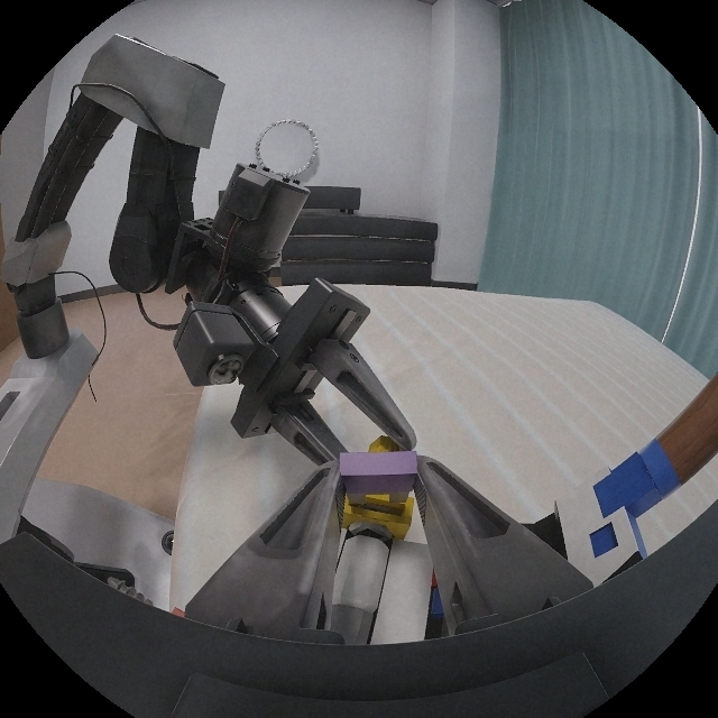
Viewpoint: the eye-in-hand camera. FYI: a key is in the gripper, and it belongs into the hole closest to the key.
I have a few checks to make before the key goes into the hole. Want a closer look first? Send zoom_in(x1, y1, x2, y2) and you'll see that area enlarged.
zoom_in(310, 400, 450, 540)
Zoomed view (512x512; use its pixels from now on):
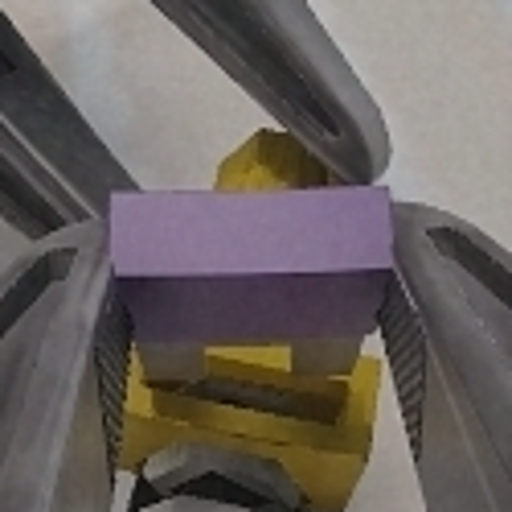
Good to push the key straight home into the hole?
No. Tilt the key's back end 3.2 degrees right and 16.4 degrees farther from the camera, pivoting on its bottom. Roll it 12.3 degrees clockwise, as seen from its back end. Then slide it straight in.
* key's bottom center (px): (248, 371)
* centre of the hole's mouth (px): (246, 385)
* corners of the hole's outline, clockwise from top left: (152, 342), (350, 382), (344, 426), (139, 384)
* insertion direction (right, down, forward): [-0.07, 0.86, 0.51]
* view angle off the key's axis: 16.0 degrees
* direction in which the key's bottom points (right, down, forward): [0.05, 0.69, 0.72]
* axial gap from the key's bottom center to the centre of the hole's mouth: 3 mm
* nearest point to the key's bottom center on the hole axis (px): (249, 372)
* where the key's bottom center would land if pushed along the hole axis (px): (245, 384)
